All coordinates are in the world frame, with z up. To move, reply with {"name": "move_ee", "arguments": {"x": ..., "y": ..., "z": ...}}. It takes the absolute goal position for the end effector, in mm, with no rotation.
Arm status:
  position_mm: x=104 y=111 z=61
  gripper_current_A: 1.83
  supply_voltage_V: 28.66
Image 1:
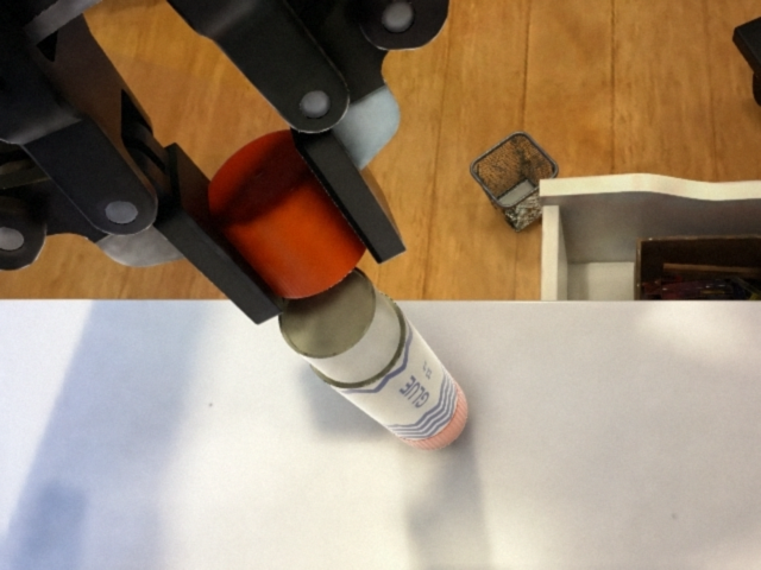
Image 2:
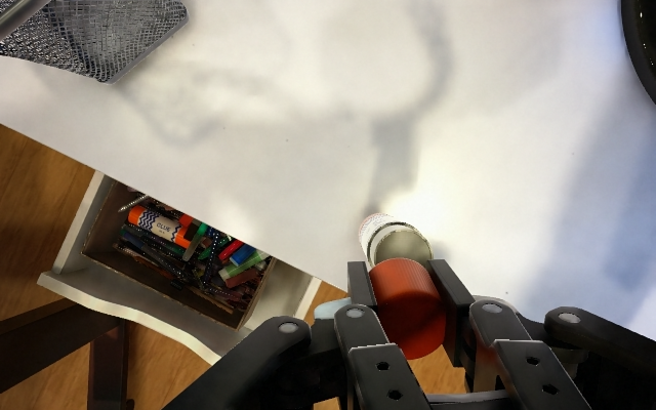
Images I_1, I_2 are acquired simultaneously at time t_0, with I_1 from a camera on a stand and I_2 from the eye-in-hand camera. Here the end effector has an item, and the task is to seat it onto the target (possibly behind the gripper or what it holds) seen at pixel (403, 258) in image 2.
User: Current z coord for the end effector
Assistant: 61
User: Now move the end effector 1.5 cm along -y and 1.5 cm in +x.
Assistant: {"name": "move_ee", "arguments": {"x": 119, "y": 96, "z": 61}}
